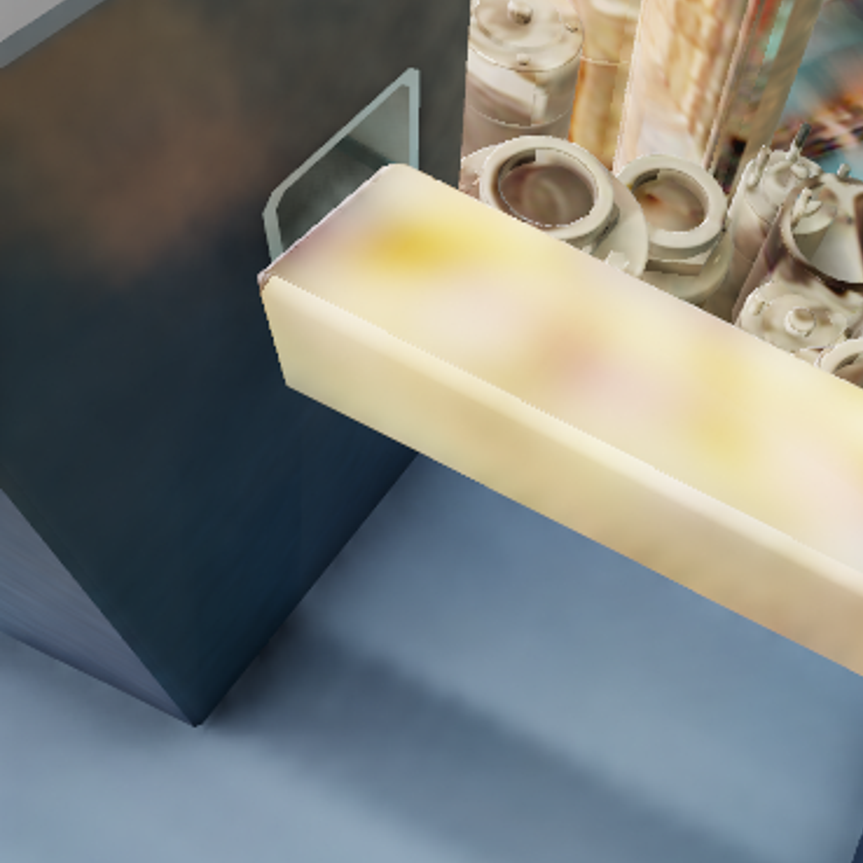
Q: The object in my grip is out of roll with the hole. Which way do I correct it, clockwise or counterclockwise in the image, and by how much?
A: Counterclockwise, by 3.2°.
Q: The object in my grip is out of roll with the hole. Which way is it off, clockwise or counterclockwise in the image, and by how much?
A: Clockwise, by 3.2°.
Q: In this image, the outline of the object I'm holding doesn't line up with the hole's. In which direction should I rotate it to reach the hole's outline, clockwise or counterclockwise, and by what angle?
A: Counterclockwise, 3.2°.
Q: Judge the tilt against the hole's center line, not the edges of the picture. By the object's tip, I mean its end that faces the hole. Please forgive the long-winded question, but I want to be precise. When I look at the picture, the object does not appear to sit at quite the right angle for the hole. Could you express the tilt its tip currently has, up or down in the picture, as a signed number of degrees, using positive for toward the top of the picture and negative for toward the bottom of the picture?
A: -2.8°
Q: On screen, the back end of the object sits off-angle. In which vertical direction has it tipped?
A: Up
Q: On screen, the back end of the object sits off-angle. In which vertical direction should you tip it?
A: Down
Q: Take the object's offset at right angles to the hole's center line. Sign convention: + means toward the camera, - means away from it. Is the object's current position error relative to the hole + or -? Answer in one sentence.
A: The error is +.
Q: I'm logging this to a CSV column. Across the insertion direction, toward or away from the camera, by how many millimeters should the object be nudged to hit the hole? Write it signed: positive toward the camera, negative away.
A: -12.4
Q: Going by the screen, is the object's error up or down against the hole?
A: The error is down on the screen.
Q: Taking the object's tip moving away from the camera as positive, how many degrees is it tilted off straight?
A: 5.9°
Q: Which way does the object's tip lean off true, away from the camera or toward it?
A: Away
